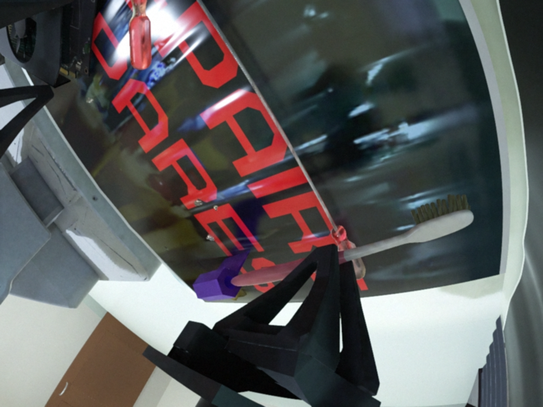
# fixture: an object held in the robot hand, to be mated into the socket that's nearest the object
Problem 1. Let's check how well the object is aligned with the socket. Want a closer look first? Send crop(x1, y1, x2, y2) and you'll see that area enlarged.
crop(190, 240, 290, 340)
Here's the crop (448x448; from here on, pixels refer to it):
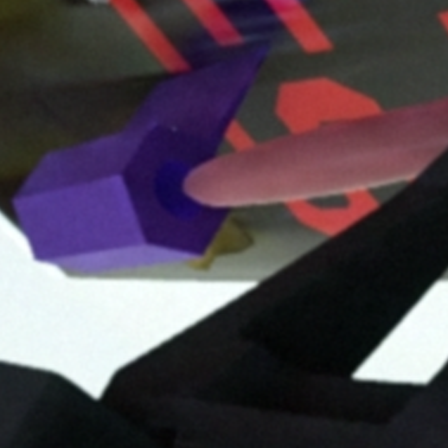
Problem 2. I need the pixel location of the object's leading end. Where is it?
(188, 189)
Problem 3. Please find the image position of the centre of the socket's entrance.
(179, 190)
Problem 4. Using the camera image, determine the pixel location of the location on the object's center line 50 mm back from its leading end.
(370, 149)
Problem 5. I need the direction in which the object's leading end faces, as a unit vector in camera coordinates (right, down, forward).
[-0.69, 0.34, 0.65]
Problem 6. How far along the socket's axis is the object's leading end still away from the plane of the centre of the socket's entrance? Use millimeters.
8.5 mm
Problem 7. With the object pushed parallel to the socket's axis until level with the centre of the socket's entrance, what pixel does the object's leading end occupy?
(162, 194)
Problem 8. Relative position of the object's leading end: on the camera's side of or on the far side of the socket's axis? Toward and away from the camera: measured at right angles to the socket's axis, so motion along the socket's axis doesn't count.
camera's side
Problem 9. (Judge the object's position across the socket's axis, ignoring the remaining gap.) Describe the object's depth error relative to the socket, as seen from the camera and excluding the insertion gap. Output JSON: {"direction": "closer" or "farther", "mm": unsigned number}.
{"direction": "closer", "mm": 4.4}
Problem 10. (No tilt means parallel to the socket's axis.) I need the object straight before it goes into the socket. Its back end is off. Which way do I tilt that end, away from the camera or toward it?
Away from the camera.
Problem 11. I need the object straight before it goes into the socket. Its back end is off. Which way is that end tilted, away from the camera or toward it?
Toward the camera.
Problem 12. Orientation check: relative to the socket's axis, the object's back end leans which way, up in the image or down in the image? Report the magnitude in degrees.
down, 0.6°
